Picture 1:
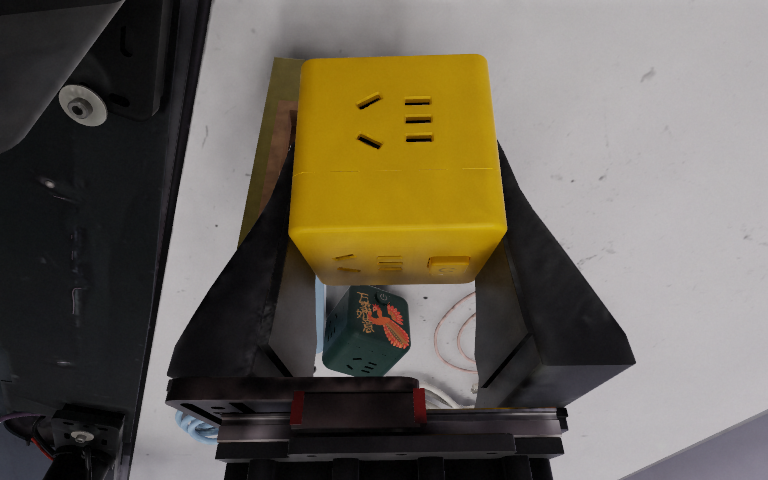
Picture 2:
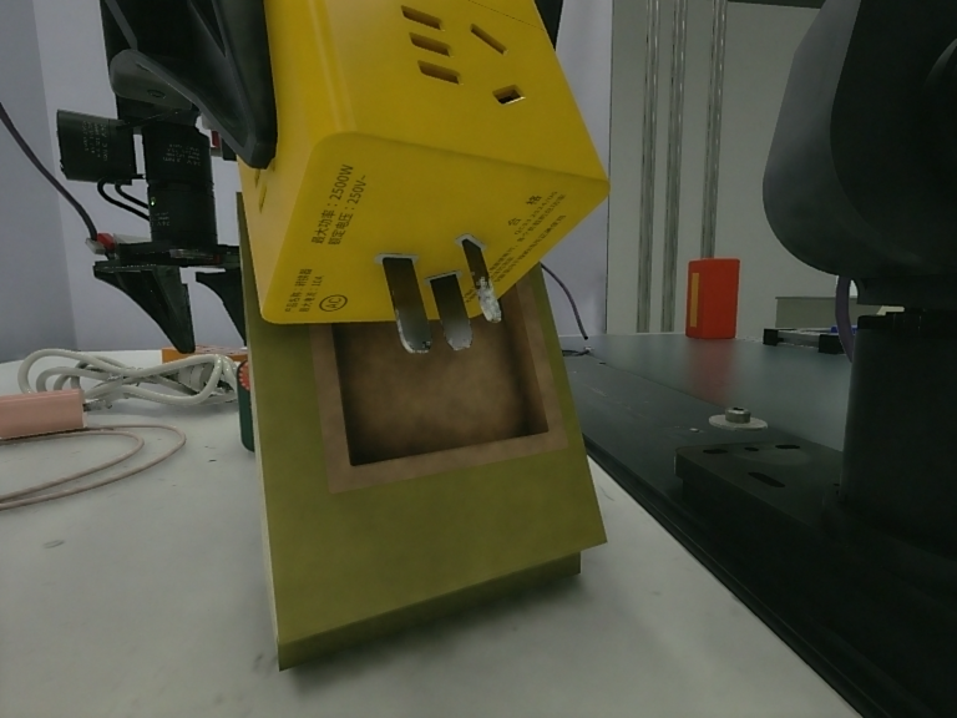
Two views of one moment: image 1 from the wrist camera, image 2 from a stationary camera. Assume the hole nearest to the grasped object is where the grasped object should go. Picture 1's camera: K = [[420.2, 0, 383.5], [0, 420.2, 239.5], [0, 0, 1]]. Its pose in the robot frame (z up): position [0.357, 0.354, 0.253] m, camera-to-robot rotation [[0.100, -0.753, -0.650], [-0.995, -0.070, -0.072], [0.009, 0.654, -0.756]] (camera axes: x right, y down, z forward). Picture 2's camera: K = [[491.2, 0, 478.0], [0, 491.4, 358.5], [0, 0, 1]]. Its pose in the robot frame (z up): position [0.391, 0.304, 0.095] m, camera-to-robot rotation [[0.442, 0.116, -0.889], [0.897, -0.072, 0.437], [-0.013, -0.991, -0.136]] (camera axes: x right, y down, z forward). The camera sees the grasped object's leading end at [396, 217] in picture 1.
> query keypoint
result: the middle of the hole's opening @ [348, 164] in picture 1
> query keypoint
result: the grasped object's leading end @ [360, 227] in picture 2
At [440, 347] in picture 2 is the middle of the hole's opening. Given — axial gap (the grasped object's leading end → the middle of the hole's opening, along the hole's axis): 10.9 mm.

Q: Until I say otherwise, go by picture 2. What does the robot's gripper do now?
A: Tilt the grasped object's tail end 6° left and 7° toward the bottom of the picture, pivoting on its leading end. Shift the grasped object 28.4 mm right and 27.8 mm toward the bottom of the picture. Then push it straight in.

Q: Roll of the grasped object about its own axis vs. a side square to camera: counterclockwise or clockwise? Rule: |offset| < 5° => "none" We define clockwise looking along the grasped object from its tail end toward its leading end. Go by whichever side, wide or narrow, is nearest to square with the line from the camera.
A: Counterclockwise
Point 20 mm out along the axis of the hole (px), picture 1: [349, 136]
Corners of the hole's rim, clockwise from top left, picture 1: [289, 109], [413, 120], [414, 225], [272, 216]
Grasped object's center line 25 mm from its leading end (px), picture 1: [395, 190]
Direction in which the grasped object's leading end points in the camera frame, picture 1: [0.03, 0.35, 0.94]
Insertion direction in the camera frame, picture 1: [-0.09, 0.44, 0.89]
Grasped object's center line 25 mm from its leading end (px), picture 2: [391, 165]
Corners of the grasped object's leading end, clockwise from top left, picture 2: [234, 125], [425, 159], [472, 319], [266, 325]
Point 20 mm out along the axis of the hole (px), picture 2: [466, 324]
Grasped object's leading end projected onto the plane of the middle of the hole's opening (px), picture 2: [353, 246]
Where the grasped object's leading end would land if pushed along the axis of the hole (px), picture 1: [393, 229]

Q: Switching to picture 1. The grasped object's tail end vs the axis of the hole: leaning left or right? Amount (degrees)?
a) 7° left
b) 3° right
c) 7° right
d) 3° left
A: a

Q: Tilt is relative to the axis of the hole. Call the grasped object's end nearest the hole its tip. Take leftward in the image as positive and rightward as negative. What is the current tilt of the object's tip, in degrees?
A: -7°
